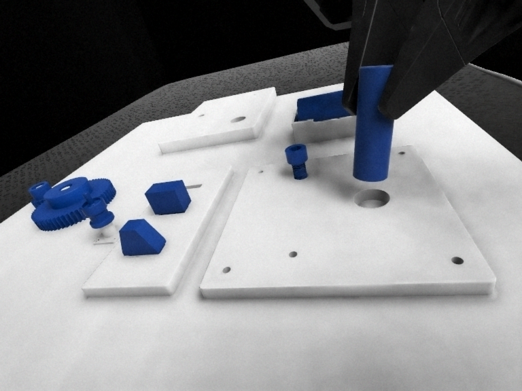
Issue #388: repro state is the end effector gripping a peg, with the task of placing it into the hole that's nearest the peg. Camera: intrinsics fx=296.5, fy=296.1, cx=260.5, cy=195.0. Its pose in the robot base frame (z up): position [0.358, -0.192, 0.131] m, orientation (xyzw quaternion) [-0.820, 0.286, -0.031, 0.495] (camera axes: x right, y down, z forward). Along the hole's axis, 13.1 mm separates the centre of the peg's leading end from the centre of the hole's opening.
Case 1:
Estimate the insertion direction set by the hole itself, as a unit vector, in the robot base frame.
[0.00, 0.00, -1.00]
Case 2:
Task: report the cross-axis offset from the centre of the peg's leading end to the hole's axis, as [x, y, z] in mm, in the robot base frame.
[0.4, 0.3, 0.0]
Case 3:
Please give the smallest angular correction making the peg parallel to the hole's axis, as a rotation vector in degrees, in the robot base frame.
[2, -12, 0]
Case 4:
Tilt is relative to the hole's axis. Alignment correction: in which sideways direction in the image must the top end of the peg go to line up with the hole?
Left
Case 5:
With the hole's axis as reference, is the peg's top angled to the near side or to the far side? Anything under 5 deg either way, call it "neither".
far side
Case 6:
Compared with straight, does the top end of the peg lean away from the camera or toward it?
away
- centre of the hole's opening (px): x=371, y=198
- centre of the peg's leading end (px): x=369, y=176
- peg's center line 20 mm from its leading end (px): x=373, y=135
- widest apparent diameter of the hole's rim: 36 px
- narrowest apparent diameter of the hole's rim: 19 px
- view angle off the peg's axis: 70 deg
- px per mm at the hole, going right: 2.1
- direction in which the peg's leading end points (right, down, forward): [0.06, 0.91, 0.40]
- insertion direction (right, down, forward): [0.23, 0.83, 0.51]
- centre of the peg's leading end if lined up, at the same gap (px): x=369, y=175
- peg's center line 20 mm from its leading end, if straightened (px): x=367, y=138
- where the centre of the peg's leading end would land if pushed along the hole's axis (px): x=371, y=198
